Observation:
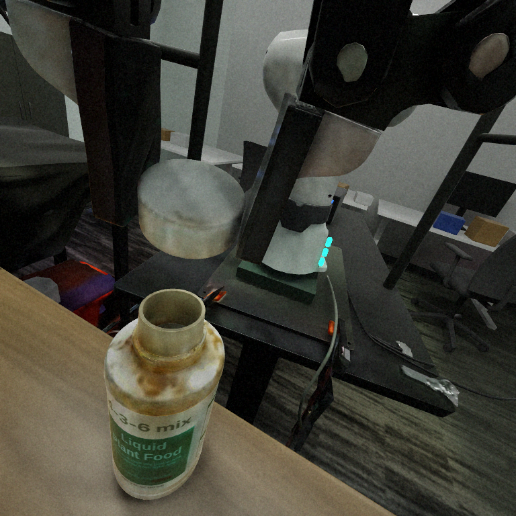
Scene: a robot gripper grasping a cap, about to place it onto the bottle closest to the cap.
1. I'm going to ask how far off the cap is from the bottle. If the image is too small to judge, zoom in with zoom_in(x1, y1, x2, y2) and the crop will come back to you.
zoom_in(80, 150, 290, 360)
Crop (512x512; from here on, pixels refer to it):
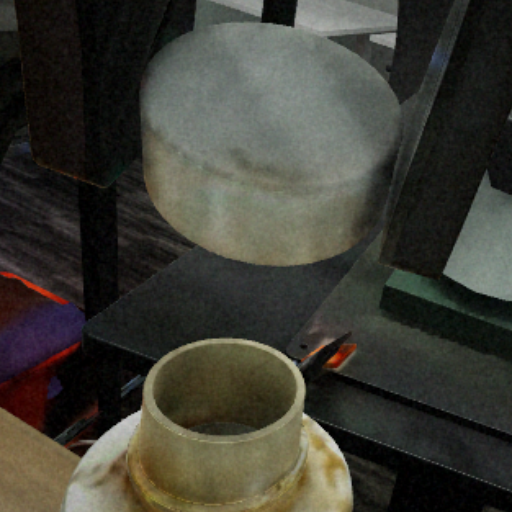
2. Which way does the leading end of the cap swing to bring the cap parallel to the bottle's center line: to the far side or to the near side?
Near side
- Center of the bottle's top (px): [227, 384]
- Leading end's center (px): [272, 174]
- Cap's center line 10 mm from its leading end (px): [279, 105]
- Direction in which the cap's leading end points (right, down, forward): [-0.28, 0.60, 0.75]
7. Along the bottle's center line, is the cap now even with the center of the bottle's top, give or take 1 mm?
No
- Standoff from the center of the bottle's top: 32.0 mm
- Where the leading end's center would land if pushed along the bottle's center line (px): [249, 384]
